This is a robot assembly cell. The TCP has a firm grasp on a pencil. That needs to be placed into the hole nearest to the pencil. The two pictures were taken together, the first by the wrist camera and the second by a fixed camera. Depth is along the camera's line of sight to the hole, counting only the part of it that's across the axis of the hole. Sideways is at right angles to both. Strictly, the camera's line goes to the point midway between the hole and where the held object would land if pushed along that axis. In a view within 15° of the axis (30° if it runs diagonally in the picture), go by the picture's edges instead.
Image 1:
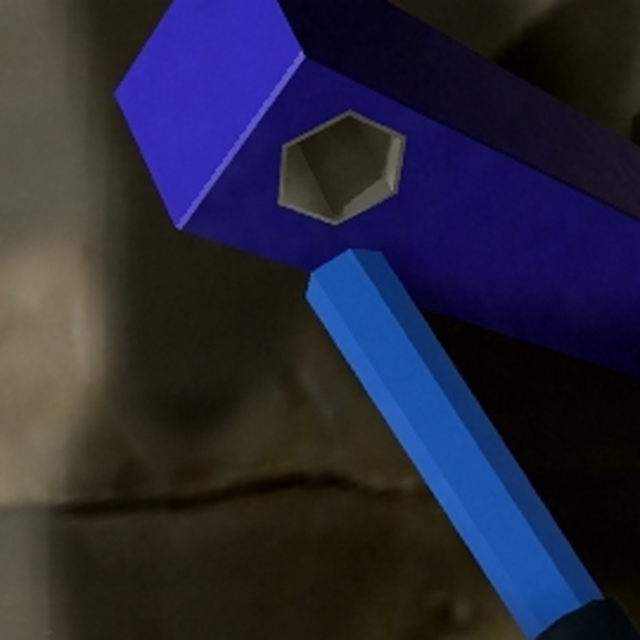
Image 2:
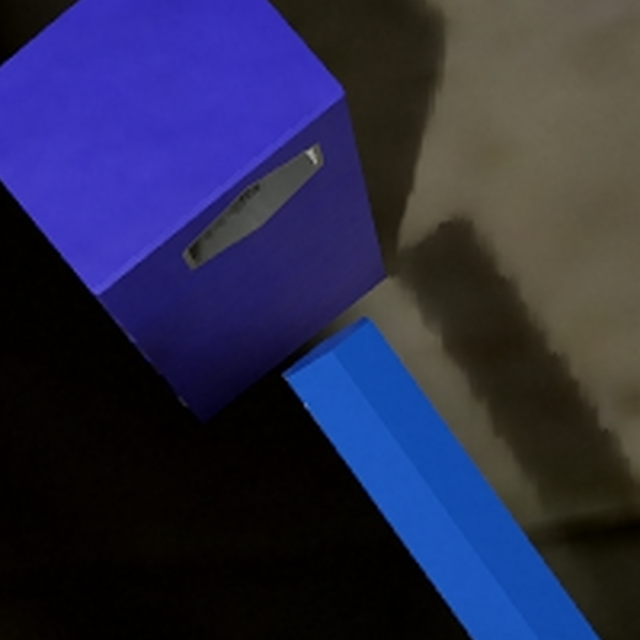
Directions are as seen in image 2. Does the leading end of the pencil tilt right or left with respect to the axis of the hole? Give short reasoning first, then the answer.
Leading end at (325, 347)
20 mm back along its center line: (464, 541)
If it were straight, that would be at (481, 533)
The difference has a component of 18.1 px left
At about 12.56 px/mm, that's 18.1 / 12.56 = 1.4 mm
Its tail end leans asin(1.4 / 20) = 4° that way, so its leading end points right
Answer: Right
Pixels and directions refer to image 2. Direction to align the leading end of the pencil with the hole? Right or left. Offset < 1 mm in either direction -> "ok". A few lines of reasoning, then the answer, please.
Leading end at (325, 347), hole at (253, 208)
Gap along the axis ≈ 13.9 mm
Pushed straight in, it lands at (220, 220)
Its miss has a component of 33.5 px left
Scale that way ≈ 12.25 px/mm
Offset = 33.5 / 12.25 = 2.7 mm
Answer: Right
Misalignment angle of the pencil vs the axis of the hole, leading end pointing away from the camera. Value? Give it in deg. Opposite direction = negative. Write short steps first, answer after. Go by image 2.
If it were straight, the pencil would be seen about 81° from end-on
It's seen about 96° from end-on
Its tail end leans 96 - 81 = 15° farther from the camera, so its leading end points closer to the camera
Answer: -15
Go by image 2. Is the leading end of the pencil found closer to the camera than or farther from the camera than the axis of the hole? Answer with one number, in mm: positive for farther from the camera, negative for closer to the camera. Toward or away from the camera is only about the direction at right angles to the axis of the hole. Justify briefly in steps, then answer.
Image 2: leading end at (325, 347), hole at (253, 208)
Image 1: leading end at (343, 274), hole at (342, 170)
Let g be the gap along the axis, d the offset away from image 2's camera, and s the offset to the right in image 2
s ≈ -2.7 mm
In image 2 it looks 12.7 mm out along the axis: 0.98 g + 0.21 d = 12.7
In image 1 it looks -4.9 mm across the axis (right is positive): 0.62 d + 0.78 s = -4.9
Solving: g = 13.9 mm, d = -4.5 mm
Answer: -4.5
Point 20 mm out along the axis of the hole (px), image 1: (412, 309)
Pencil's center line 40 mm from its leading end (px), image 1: (546, 588)
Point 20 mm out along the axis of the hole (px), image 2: (403, 387)
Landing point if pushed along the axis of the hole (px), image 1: (295, 176)
